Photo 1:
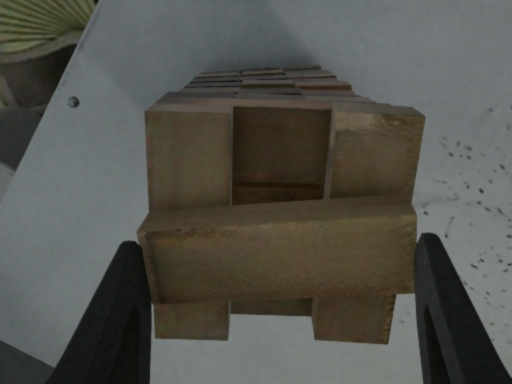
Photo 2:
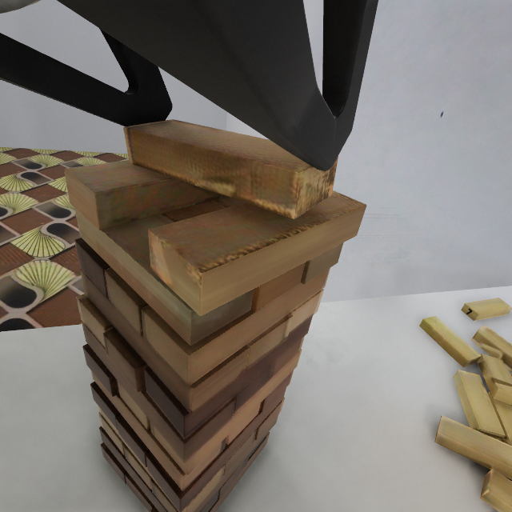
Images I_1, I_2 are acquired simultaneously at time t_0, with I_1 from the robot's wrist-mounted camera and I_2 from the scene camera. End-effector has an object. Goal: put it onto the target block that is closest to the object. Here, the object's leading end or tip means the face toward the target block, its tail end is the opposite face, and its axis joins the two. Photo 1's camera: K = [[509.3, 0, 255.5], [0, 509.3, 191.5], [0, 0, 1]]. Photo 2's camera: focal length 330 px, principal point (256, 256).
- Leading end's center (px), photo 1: (278, 239)
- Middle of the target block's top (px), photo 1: (275, 221)
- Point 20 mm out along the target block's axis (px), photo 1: (278, 251)
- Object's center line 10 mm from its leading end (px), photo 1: (276, 257)
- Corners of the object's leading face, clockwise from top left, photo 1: (149, 210), (407, 193), (407, 267), (163, 279)
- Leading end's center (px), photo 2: (222, 178)
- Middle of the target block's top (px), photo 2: (215, 220)
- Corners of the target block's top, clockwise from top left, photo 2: (165, 213), (215, 199), (264, 228), (215, 247)
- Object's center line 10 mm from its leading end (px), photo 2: (221, 147)
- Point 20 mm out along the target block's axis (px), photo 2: (219, 165)
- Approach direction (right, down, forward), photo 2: [-0.13, 0.83, 0.54]
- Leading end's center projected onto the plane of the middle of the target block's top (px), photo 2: (218, 220)
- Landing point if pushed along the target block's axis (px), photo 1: (276, 217)
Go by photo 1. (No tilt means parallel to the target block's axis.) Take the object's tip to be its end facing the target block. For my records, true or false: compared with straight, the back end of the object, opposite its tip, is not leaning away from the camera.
False
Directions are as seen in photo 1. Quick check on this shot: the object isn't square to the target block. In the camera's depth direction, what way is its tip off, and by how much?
Toward the camera, 2.4°
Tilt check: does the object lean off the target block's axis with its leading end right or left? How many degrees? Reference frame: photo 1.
Right, 4.8°
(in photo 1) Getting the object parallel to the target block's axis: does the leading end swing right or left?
Left
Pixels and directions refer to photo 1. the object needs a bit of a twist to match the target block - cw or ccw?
cw
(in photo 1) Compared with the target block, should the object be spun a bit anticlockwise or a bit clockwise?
clockwise
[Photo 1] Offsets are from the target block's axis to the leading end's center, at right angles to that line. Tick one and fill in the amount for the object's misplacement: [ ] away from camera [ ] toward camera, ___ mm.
Toward camera, 1.5 mm
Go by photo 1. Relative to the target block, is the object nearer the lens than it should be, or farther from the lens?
Nearer
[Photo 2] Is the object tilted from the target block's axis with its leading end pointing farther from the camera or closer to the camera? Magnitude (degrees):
Closer, 1.4°
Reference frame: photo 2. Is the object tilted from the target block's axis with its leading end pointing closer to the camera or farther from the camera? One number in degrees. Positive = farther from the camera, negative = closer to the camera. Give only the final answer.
-1.4
